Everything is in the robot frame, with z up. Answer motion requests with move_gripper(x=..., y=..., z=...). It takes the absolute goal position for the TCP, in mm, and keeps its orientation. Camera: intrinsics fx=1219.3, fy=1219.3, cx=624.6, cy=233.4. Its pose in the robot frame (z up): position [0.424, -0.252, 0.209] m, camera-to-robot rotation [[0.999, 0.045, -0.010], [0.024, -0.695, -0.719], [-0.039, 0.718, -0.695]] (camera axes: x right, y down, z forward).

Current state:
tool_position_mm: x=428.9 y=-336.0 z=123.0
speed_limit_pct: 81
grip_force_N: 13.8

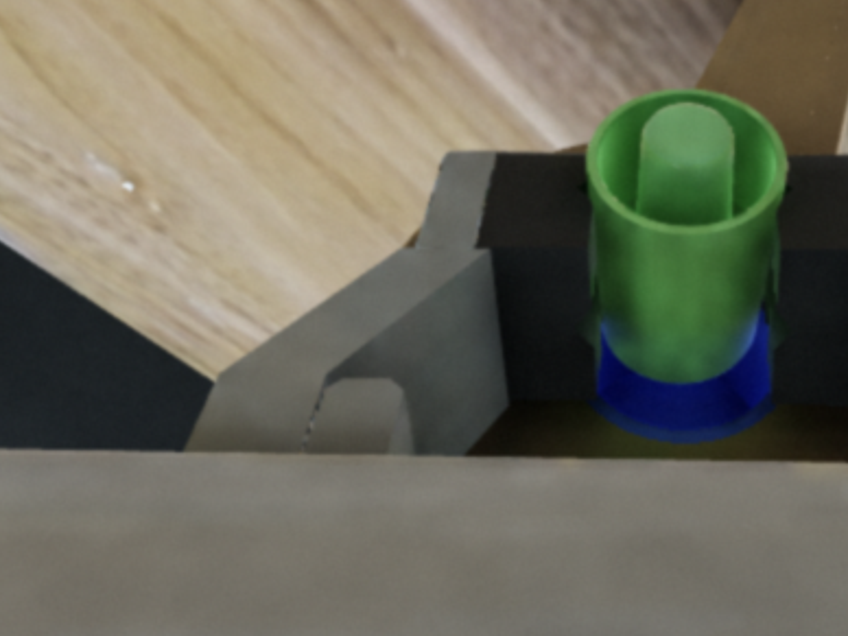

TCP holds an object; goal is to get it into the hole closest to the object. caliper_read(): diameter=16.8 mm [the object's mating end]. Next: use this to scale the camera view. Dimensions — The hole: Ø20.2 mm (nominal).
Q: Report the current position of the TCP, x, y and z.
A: x=428.9 y=-336.0 z=123.0
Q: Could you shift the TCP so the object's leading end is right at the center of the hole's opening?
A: move_gripper(x=429.1, y=-337.4, z=125.5)
